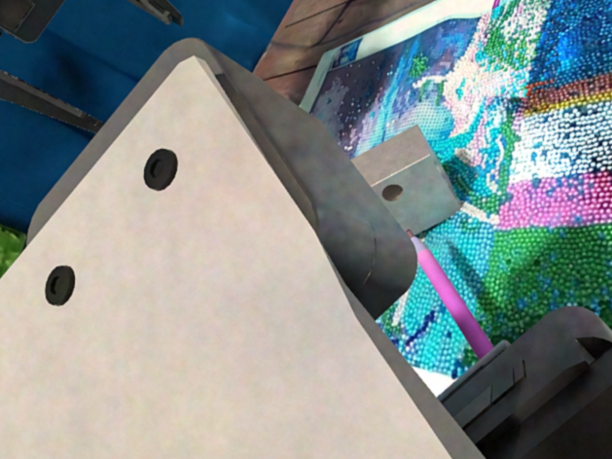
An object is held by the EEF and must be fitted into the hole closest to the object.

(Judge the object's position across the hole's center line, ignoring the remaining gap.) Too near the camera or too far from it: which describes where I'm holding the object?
Too far from it.
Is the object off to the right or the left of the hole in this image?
The right
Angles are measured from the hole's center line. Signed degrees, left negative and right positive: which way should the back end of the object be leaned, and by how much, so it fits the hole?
-11°
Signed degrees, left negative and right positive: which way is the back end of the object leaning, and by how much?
+11°
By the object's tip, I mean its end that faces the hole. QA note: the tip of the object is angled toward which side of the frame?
Left
